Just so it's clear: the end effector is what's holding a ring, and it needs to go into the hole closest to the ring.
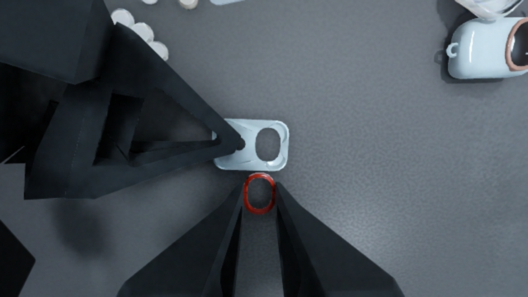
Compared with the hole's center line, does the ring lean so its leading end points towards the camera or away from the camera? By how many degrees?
Can't tell exactly from this view: somewhere between 11° towards and 19° away. A closer look or another angle would help.

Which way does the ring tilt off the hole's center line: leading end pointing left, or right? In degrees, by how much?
Hard to tell from this view: somewhere between 6° left and 24° right. I'd look again from closer, or from another side.

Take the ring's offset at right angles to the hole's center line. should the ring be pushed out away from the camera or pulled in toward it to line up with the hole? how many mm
pulled in toward the camera, 31 mm
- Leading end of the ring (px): (259, 192)
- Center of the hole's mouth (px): (250, 145)
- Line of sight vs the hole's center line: 9°
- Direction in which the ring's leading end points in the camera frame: [-0.04, -0.15, 0.99]
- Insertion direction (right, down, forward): [-0.04, -0.17, 0.99]

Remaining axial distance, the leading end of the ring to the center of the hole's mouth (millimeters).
Can't tell exactly when looking along the axis: roughly 6 to 19 mm. A look from the side would help.
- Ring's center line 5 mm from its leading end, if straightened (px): (259, 195)
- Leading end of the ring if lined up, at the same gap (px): (250, 147)
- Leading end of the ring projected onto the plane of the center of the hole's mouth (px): (259, 187)
